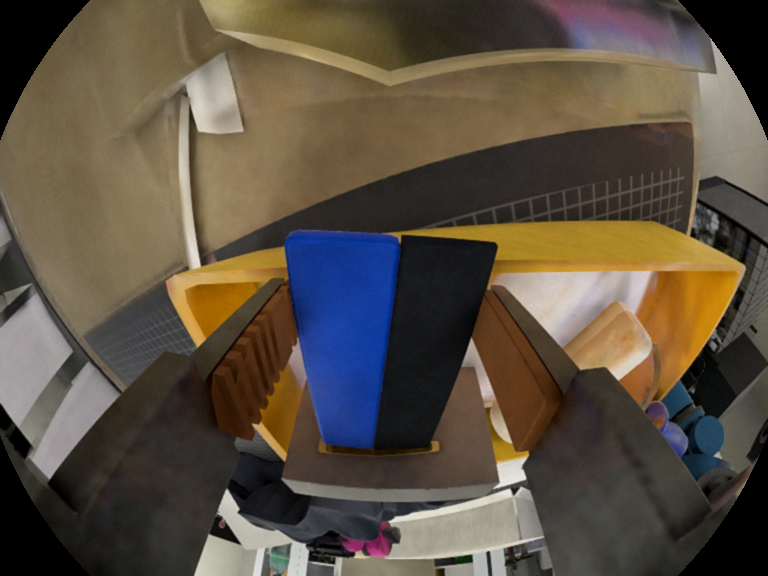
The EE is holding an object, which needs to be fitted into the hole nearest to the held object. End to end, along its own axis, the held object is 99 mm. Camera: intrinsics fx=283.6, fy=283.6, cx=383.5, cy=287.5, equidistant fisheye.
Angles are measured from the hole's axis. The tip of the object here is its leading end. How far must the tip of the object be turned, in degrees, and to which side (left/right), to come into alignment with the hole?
4.0 degrees, right
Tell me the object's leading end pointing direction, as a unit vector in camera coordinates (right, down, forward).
[-0.07, 0.82, 0.57]
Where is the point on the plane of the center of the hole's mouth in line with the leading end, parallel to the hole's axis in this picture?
(376, 448)
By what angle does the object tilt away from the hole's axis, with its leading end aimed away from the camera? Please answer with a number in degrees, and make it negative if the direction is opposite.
1.0
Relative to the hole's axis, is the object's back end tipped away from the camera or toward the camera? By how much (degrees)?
toward, 1.0°
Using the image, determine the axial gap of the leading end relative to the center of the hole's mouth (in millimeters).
4.4 mm
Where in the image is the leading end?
(376, 445)
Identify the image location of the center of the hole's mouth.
(378, 448)
